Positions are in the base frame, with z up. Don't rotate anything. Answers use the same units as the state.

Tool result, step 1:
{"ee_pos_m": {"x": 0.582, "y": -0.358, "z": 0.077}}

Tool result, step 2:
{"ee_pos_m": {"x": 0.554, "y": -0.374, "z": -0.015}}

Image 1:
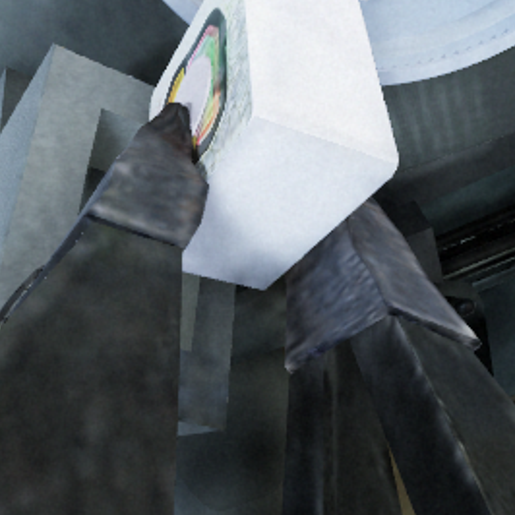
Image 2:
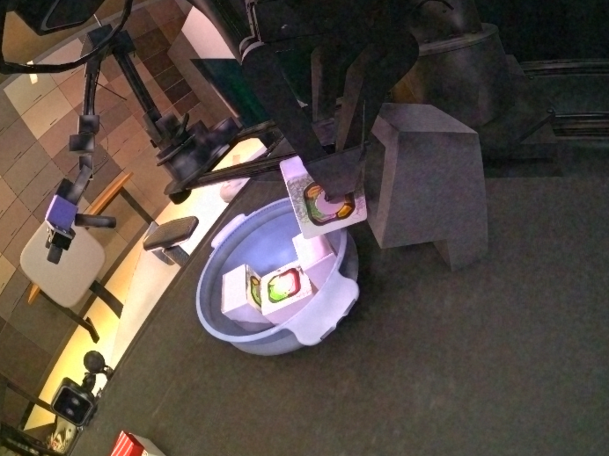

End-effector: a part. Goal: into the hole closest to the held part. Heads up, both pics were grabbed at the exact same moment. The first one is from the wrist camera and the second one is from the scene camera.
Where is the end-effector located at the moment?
{"x": 0.554, "y": -0.374, "z": -0.015}
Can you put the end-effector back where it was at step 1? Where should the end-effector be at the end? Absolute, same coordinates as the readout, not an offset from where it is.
{"x": 0.582, "y": -0.358, "z": 0.077}
